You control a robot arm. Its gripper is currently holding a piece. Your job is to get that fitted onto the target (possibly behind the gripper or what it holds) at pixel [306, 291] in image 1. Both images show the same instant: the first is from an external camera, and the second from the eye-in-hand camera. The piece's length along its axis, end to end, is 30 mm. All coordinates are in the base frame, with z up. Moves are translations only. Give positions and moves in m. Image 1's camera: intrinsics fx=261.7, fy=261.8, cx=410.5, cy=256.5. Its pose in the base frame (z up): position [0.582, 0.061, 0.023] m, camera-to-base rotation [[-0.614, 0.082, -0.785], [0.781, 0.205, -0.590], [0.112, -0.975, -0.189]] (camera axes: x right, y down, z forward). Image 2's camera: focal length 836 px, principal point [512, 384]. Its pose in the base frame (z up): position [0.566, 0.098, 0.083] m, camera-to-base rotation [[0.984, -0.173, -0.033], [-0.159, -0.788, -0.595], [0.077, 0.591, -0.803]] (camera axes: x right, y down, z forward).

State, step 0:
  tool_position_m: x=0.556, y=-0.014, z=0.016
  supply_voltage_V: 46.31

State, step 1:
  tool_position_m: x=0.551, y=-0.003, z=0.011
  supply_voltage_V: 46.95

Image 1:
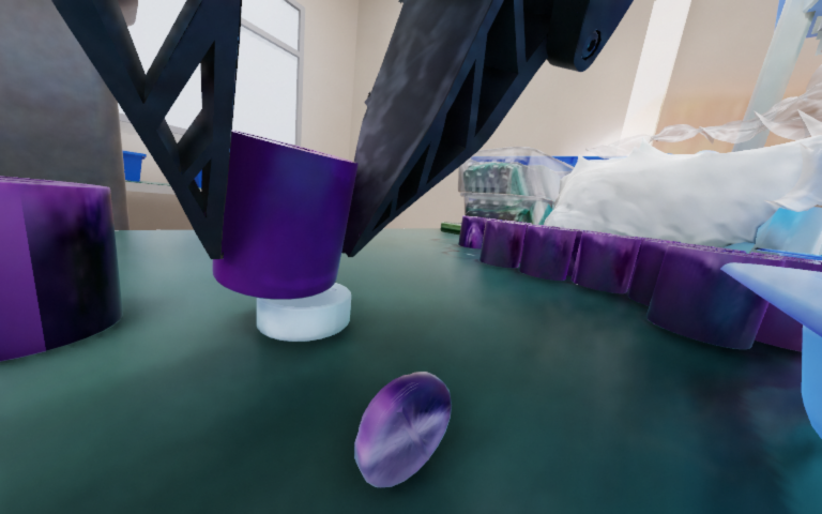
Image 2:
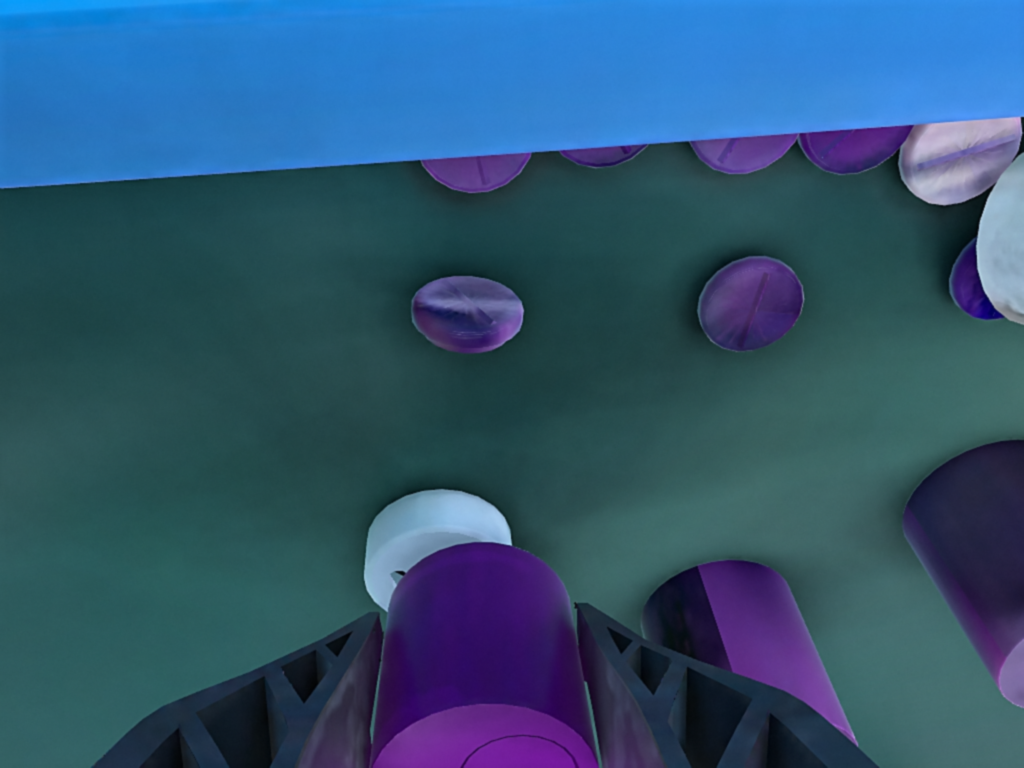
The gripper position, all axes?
x=0.551, y=-0.003, z=0.011
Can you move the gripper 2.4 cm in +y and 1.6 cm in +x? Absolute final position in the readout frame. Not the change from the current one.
x=0.567, y=0.021, z=0.011
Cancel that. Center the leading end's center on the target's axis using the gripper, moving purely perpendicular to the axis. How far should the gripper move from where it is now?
x=-0.005, y=0.003, z=0.000
